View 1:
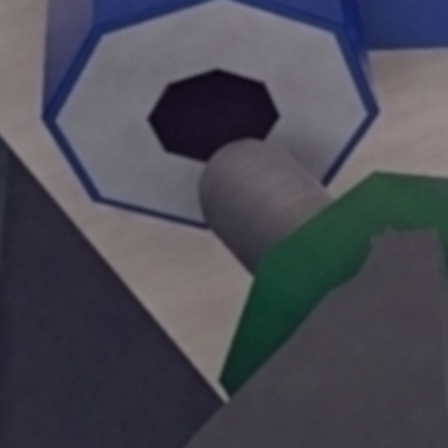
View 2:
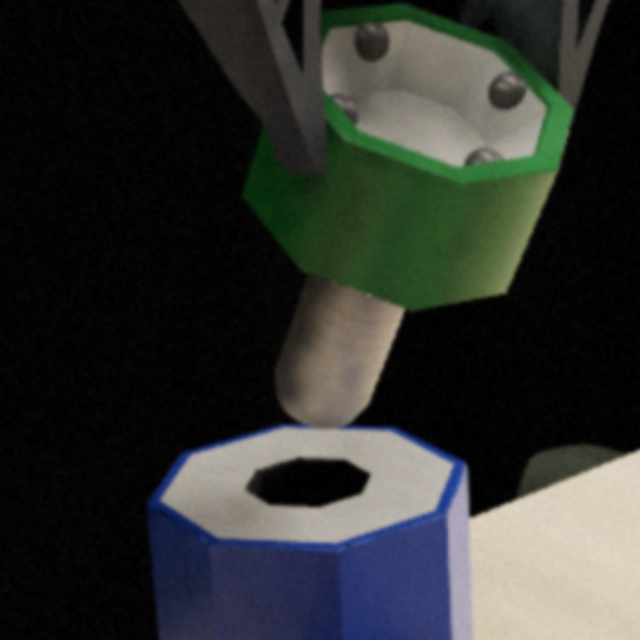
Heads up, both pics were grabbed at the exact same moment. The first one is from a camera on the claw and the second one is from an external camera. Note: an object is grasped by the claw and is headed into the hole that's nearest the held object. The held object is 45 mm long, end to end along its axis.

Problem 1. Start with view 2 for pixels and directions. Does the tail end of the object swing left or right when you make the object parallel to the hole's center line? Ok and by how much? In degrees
18° left
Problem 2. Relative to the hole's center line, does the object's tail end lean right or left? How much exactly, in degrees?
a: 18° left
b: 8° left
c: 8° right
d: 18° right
d
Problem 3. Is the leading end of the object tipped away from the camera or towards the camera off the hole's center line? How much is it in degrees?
21° away
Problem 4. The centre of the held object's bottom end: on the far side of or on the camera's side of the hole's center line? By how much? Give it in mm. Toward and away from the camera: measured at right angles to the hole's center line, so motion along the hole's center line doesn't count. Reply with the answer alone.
1.7 mm to the camera's side
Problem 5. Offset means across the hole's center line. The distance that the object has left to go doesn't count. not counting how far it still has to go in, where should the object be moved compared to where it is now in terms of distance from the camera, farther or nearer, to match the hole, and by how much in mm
farther, 1.7 mm
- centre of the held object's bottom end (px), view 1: (237, 178)
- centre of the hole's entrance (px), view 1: (213, 117)
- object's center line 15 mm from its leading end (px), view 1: (304, 247)
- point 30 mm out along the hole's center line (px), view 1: (230, 331)
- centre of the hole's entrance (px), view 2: (308, 481)
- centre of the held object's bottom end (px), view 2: (316, 402)
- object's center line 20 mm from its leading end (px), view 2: (364, 271)
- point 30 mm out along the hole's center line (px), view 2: (292, 241)
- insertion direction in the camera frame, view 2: [0.06, 0.93, 0.37]
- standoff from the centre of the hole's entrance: 10.8 mm
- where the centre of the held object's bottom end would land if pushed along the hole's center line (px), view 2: (321, 486)
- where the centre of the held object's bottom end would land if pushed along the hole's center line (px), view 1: (230, 109)
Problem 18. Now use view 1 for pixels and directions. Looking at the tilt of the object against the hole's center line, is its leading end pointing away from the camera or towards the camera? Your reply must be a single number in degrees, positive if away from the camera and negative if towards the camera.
13
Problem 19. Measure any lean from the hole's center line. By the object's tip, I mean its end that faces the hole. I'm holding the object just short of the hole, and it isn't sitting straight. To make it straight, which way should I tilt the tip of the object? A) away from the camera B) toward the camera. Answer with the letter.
B
